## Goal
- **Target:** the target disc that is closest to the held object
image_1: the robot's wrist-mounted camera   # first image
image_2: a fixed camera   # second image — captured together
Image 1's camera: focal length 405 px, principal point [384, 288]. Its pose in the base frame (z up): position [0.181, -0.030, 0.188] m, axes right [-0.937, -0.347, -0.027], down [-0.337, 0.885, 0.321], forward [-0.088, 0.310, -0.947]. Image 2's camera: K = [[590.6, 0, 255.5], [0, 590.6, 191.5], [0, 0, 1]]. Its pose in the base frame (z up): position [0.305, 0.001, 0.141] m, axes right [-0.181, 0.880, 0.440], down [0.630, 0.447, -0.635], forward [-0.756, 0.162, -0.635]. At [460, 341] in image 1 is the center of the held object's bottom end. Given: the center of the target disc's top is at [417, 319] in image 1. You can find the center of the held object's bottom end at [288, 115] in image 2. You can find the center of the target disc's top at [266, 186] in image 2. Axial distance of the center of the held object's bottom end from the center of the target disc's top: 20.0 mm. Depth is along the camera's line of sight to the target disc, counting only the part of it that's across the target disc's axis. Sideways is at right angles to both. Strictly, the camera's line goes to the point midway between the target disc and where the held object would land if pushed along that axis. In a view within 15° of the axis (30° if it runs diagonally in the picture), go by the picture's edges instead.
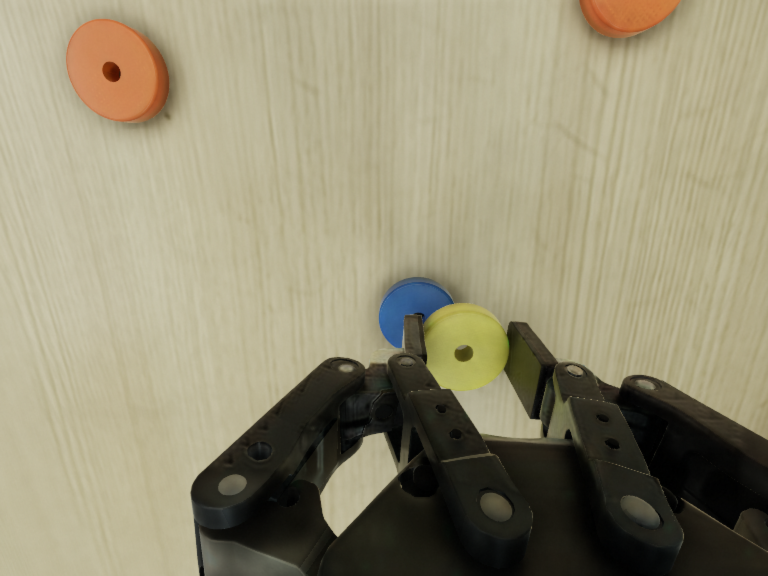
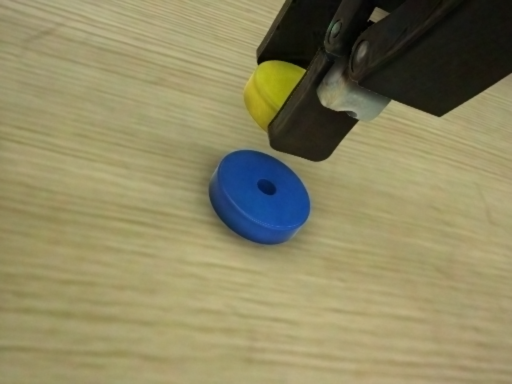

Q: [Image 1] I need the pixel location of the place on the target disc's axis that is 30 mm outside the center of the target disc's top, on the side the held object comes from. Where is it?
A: [421, 349]
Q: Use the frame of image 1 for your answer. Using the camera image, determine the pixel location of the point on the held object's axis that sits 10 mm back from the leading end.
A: [464, 353]
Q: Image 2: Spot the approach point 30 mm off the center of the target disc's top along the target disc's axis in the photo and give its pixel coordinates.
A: [307, 127]
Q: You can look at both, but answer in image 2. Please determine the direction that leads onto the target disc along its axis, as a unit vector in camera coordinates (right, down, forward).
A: [-0.44, 0.64, 0.63]
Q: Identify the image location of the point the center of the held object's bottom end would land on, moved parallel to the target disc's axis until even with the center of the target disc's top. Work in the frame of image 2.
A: [263, 153]
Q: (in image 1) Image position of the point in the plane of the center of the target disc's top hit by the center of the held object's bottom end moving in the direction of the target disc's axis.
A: [453, 322]
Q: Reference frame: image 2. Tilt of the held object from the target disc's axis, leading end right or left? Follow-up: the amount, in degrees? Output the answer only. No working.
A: 1° left
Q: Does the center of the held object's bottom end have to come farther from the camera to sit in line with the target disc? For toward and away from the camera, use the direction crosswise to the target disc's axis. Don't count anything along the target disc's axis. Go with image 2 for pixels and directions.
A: no
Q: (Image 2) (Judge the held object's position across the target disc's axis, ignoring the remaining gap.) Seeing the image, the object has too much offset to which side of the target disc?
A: The left
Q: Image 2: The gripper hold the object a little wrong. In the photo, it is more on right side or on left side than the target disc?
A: Left side
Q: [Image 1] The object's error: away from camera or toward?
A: Away from the camera.
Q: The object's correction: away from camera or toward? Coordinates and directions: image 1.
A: Toward the camera.
